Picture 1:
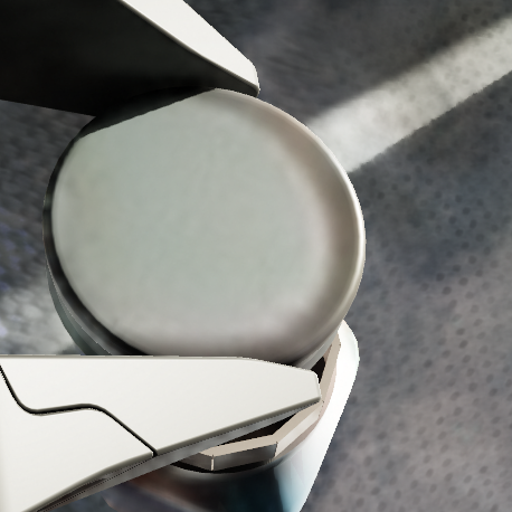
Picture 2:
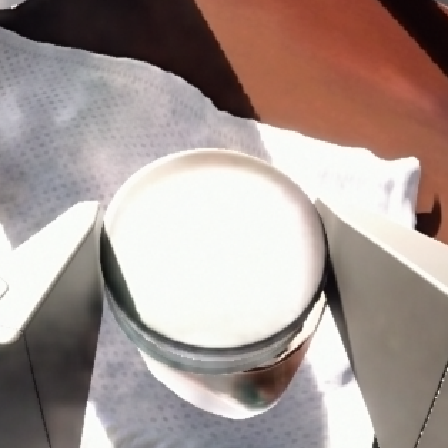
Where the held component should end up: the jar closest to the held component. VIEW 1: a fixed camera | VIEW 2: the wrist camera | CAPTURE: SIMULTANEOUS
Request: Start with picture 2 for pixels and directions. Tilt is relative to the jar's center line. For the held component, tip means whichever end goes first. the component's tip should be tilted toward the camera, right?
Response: no

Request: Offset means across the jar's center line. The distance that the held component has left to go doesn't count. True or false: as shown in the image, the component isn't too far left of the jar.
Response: False

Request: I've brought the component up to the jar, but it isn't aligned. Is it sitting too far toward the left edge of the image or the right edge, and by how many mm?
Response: The left edge, 7.3 mm

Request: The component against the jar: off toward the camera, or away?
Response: toward the camera

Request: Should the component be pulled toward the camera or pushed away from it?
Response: pushed
